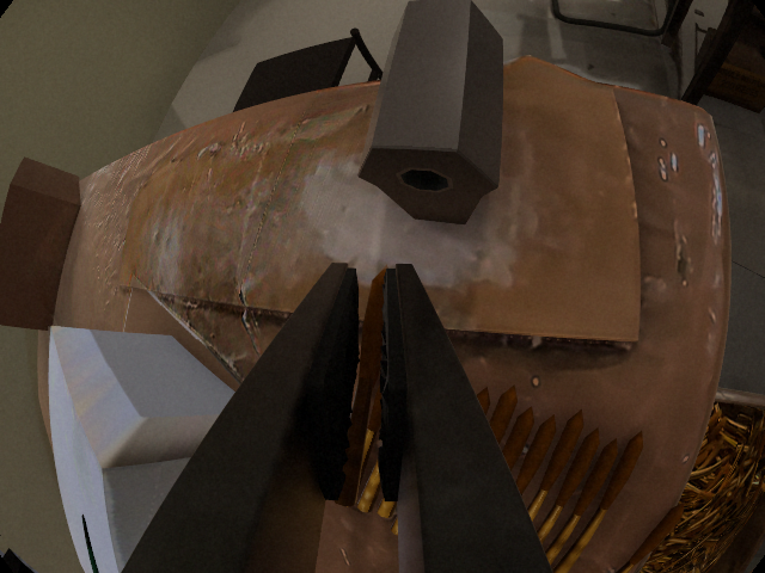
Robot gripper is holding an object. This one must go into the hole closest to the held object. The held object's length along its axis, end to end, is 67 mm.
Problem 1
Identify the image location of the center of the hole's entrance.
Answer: (424, 180)

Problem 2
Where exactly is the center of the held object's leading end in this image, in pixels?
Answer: (386, 264)

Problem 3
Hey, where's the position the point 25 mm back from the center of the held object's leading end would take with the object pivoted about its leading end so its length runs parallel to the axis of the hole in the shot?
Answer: (369, 357)

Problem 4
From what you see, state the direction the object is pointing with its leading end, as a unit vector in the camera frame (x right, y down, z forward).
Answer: [0.17, -0.97, 0.14]

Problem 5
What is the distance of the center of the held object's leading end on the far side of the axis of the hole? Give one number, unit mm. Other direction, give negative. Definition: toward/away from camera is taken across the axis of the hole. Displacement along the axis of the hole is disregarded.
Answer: 8

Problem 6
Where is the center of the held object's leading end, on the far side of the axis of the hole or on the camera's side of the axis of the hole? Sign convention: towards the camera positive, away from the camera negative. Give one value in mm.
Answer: -8

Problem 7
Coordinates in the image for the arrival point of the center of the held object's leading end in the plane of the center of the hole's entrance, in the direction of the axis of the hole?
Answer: (400, 188)

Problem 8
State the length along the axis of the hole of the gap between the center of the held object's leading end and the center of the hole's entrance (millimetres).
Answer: 22

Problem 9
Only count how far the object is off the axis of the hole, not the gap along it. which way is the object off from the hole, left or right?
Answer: left

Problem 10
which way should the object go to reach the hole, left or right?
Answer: right

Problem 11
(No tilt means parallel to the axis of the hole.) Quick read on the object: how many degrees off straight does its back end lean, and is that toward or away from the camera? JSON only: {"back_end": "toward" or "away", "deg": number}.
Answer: {"back_end": "toward", "deg": 4}

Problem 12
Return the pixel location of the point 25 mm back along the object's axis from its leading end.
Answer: (369, 358)

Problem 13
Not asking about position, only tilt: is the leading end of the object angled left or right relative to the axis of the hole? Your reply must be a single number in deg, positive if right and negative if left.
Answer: 0
